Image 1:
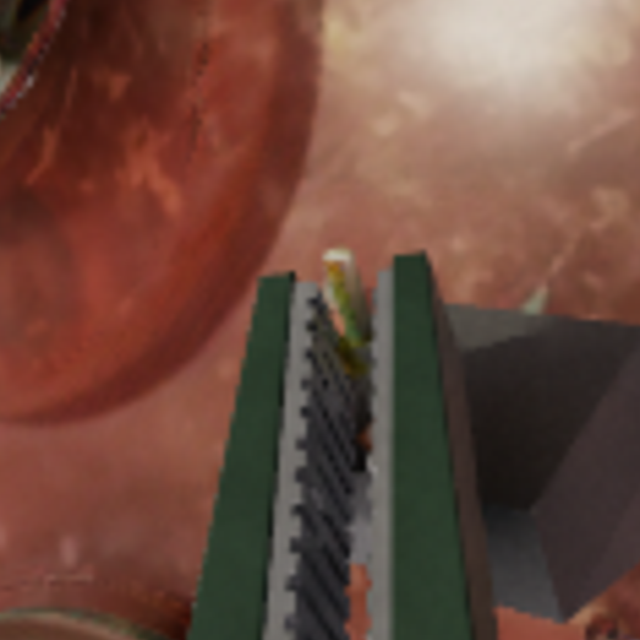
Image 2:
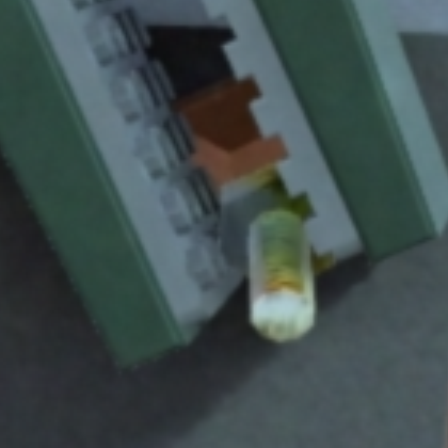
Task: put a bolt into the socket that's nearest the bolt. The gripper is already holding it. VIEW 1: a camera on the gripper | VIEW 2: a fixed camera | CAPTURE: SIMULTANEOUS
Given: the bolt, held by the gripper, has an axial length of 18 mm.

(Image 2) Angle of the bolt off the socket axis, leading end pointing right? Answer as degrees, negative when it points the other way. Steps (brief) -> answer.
Leading end at [276, 215]
10 mm back along its center line: [286, 269]
If it were straight, that would be at [288, 273]
The difference has a component of 1.5 px left
At about 15.01 px/mm, that's 1.5 / 15.01 = 0.1 mm
Its rear end leans asin(0.1 / 10) = 1° that way, so its leading end points right
Answer: 1
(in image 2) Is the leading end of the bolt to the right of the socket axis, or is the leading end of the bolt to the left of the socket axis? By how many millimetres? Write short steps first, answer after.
Leading end at [276, 215], socket at [243, 142]
Gap along the axis ≈ 11.8 mm
Pushed straight in, it lands at [263, 153]
Its miss has a component of 17.1 px right
Scale that way ≈ 13.89 px/mm
Offset = 17.1 / 13.89 = 1.2 mm
Answer: 1.2 mm right
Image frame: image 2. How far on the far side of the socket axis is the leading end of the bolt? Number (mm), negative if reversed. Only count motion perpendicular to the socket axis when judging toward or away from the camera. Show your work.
Image 2: leading end at [276, 215], socket at [243, 142]
Image 1: leading end at [369, 360], socket at [397, 432]
Let g be the gap along the axis, d the offset away from image 2's camera, and s the offset to the right in image 2
s ≈ 1.2 mm
In image 2 it looks 5.4 mm out along the axis: 0.37 g + 0.93 d - 0.01 s = 5.4
In image 1 it looks 10.4 mm out along the axis: 0.81 g + 0.51 d + 0.29 s = 10.4
Solving: g = 11.7 mm, d = 1.2 mm
Answer: 1.2
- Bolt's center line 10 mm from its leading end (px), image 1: [349, 301]
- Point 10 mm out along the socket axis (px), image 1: [378, 375]
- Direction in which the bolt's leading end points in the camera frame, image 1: [0.26, 0.87, 0.42]
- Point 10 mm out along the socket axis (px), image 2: [254, 195]
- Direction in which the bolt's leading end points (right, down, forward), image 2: [-0.01, -0.39, 0.92]
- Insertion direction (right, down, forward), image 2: [-0.02, -0.41, 0.91]
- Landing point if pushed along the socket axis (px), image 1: [391, 427]
